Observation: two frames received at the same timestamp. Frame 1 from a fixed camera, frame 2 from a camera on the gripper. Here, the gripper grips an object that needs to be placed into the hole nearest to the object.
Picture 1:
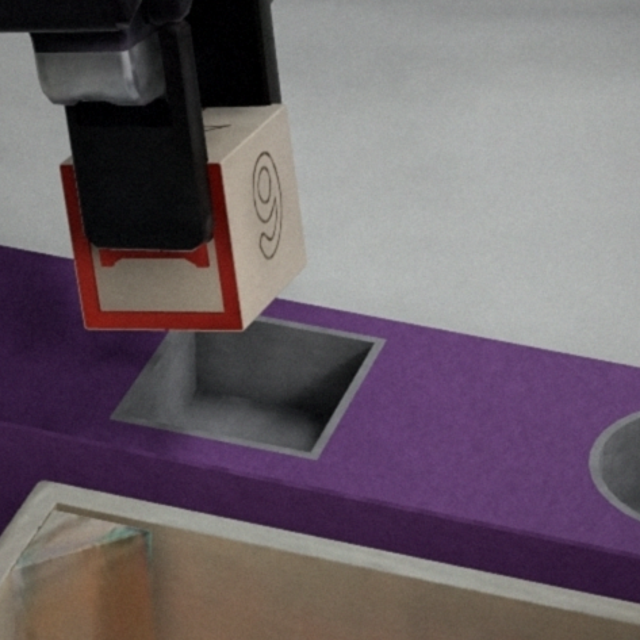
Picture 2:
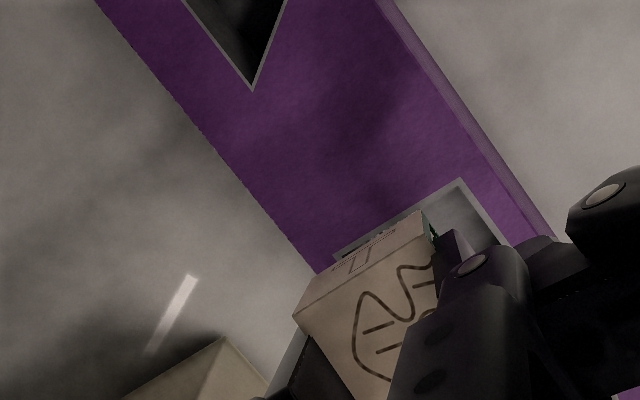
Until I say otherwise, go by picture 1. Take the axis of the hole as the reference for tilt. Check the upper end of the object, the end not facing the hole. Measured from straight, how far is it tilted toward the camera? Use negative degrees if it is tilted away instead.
-12.5°
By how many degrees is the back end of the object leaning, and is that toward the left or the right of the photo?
7.2°, toward the left.
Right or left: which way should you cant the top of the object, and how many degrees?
Right, 7.2 degrees
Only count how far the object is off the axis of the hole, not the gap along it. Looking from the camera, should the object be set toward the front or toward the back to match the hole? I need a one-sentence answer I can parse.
It should be set toward the back.
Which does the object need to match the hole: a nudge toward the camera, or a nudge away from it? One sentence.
It needs a nudge away from the camera.
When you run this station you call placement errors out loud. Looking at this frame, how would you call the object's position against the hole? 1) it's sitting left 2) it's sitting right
1
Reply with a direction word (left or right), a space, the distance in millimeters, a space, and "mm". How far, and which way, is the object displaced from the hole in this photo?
left 9 mm
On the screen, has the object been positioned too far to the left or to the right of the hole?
It has been positioned too far to the left.
